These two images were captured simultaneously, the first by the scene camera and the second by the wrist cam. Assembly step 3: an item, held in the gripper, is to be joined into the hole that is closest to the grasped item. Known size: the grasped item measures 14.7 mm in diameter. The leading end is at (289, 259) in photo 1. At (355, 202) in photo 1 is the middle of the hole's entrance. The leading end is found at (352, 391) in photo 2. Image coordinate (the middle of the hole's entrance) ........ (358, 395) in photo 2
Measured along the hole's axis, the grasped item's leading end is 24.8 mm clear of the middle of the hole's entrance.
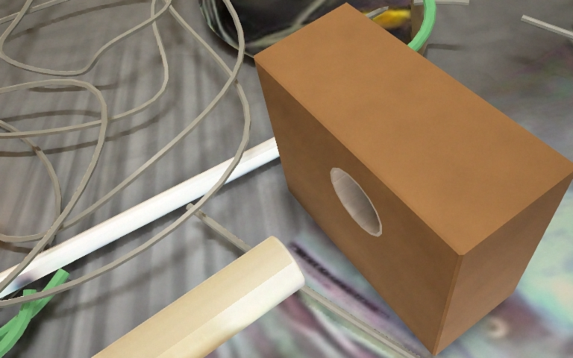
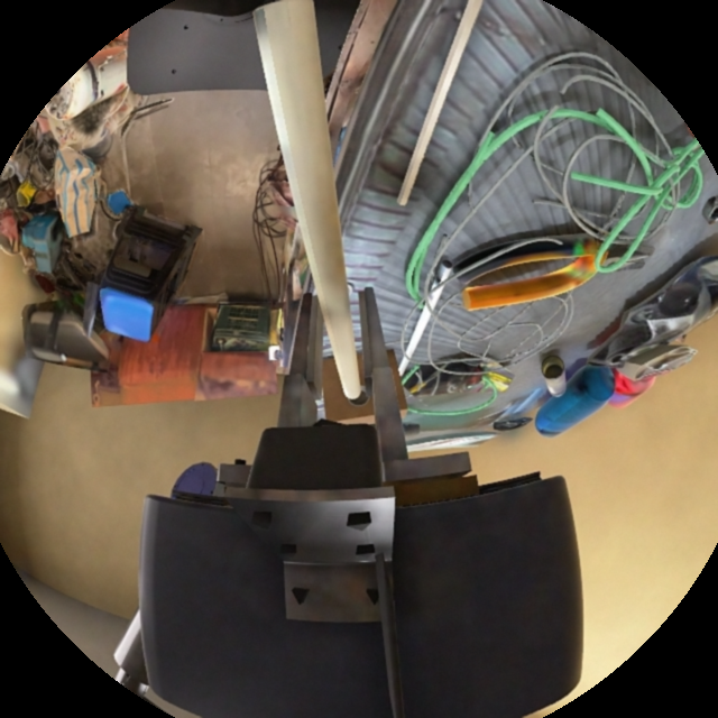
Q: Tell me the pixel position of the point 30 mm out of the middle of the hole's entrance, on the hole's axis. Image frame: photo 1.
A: (264, 264)
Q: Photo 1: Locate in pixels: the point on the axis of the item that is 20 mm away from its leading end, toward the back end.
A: (222, 306)
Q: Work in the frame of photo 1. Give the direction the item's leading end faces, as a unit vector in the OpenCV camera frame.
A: [0.82, -0.53, 0.23]
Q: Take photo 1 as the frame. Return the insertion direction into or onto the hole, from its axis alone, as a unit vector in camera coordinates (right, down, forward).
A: [0.82, -0.53, 0.23]
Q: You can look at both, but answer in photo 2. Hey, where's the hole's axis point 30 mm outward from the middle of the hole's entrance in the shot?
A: (357, 384)
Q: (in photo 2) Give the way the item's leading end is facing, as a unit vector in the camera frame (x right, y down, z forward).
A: [0.05, 0.45, 0.89]
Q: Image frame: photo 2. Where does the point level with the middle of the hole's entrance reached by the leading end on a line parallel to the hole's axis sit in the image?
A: (354, 400)
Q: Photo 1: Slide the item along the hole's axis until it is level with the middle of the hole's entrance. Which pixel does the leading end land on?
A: (366, 205)
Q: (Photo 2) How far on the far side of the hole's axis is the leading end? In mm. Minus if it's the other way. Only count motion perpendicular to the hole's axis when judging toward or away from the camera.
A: -4
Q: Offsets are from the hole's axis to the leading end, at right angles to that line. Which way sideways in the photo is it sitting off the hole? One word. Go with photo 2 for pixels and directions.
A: left
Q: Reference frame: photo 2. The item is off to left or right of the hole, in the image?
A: Left
